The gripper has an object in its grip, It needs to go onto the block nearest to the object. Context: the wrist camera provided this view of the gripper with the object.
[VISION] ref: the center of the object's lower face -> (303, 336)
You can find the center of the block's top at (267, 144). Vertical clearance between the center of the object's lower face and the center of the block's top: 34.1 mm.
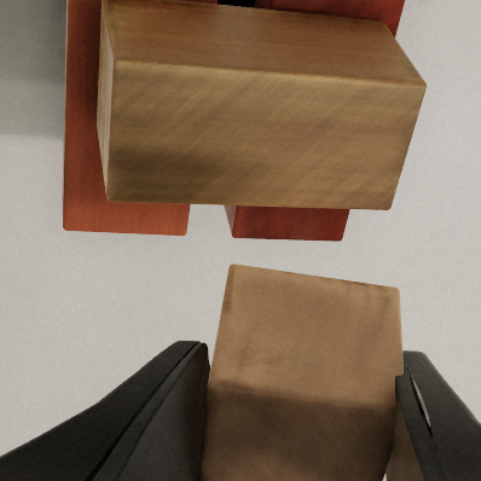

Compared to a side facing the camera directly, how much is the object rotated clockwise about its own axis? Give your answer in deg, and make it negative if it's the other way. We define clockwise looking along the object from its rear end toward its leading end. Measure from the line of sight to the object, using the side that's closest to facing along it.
5
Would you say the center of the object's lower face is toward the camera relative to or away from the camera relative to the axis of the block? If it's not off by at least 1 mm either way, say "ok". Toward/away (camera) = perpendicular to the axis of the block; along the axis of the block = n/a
Away
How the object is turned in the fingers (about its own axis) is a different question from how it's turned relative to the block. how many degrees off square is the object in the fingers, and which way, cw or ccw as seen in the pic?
8° cw
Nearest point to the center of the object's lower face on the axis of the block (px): (306, 250)
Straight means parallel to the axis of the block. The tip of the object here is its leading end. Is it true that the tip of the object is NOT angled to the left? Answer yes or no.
yes
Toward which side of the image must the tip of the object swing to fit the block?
Left
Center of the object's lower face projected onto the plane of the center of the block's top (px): (267, 226)
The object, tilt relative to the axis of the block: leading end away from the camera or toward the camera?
Away
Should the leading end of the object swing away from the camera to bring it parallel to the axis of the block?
No
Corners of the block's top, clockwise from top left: (112, 57), (430, 84), (391, 214), (105, 203)
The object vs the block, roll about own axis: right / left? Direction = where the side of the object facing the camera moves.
Left
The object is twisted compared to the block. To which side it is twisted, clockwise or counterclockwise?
Counterclockwise
